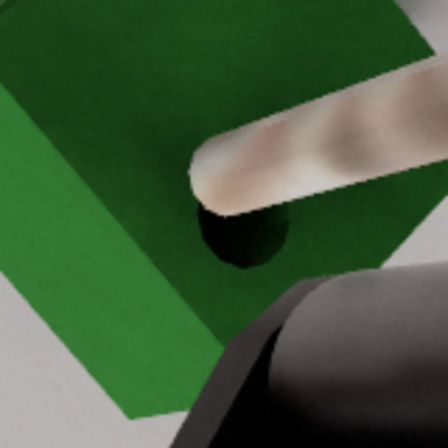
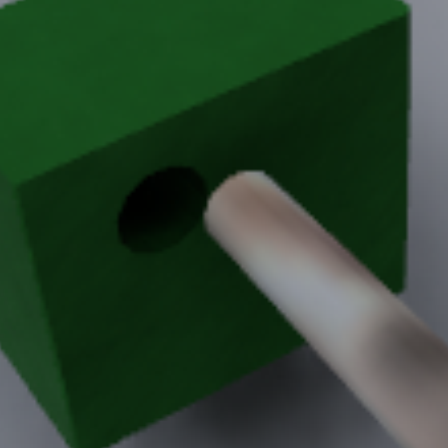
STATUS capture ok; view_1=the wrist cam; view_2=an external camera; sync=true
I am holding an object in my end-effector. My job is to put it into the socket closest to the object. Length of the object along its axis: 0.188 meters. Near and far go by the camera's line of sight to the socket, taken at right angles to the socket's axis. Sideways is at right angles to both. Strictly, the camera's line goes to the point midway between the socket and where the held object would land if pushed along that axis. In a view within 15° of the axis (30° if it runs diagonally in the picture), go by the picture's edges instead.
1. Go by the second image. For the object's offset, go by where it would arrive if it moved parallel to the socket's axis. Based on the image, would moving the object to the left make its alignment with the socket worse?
No
